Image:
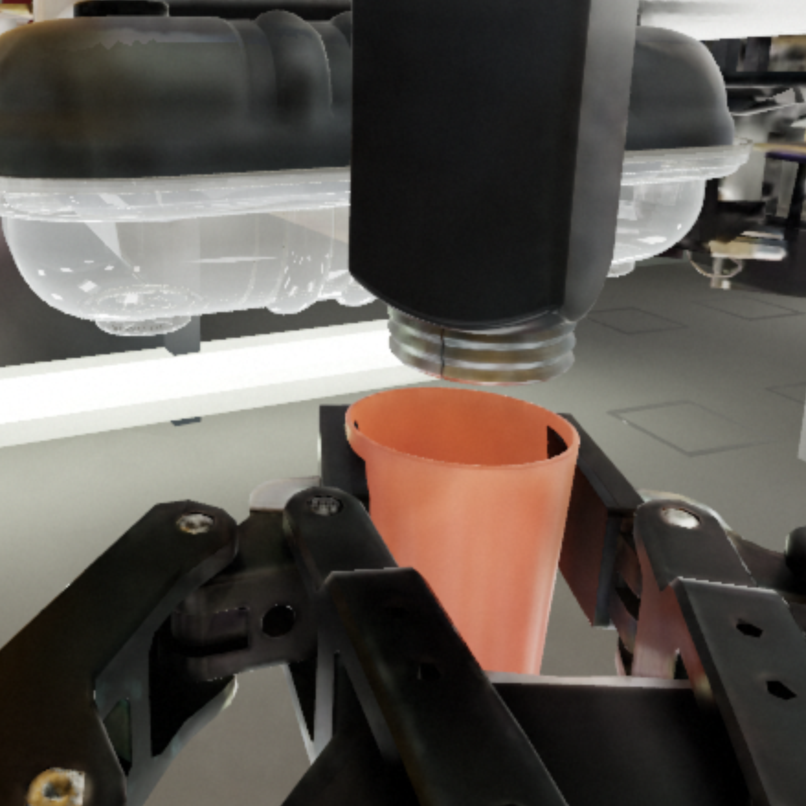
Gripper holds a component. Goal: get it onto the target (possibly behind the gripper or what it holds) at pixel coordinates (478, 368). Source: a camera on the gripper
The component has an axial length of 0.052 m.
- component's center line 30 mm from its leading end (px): (452, 576)
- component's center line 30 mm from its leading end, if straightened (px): (450, 569)
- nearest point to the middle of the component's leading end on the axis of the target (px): (475, 426)
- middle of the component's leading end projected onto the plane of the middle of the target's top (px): (461, 362)
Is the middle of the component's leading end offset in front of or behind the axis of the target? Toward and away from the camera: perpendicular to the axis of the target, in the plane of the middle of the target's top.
behind
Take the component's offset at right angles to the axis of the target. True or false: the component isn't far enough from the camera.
False
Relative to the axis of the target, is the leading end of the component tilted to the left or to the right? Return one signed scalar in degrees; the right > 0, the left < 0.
-1
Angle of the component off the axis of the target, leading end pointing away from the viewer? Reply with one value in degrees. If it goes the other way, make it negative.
4
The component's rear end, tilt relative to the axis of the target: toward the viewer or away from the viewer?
toward
